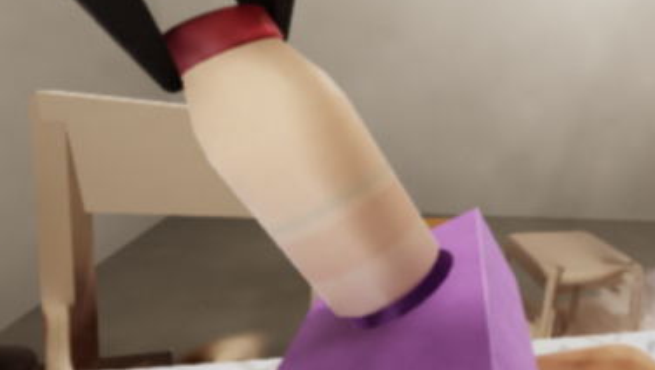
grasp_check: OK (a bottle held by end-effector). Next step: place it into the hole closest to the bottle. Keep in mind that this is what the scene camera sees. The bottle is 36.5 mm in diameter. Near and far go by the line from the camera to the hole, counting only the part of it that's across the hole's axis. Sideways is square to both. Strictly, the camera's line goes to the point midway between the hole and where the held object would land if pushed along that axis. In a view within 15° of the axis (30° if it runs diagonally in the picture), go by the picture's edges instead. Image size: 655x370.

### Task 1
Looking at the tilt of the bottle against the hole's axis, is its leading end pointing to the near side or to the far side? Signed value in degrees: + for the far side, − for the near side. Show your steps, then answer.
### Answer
If it were straight, the bottle would be seen about 67° from end-on
It's seen about 68° from end-on
Its tail end leans 68 - 67 = 1° to the far side, so its leading end points to the near side
Answer: -1
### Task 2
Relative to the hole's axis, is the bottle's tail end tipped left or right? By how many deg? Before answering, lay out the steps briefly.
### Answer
Leading end at (391, 280)
50 mm back along its center line: (291, 139)
If it were straight, that would be at (291, 139)
The difference has a component of 0.1 px right
At about 4.02 px/mm, that's 0.1 / 4.02 = 0.0 mm
Its tail end leans asin(0.0 / 50) = 0° that way
Answer: 0°
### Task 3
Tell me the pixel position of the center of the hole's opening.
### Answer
(401, 285)
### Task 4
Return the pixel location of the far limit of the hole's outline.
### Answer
(389, 268)
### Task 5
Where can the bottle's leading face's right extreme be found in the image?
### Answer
(437, 248)
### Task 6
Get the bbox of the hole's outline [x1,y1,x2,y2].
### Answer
[348, 249, 453, 328]
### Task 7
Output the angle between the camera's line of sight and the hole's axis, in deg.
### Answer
66°
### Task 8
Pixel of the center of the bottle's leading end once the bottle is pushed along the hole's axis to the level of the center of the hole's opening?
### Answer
(397, 288)
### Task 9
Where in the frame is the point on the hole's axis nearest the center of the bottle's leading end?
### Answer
(395, 276)
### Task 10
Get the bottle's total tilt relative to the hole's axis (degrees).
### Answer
1°
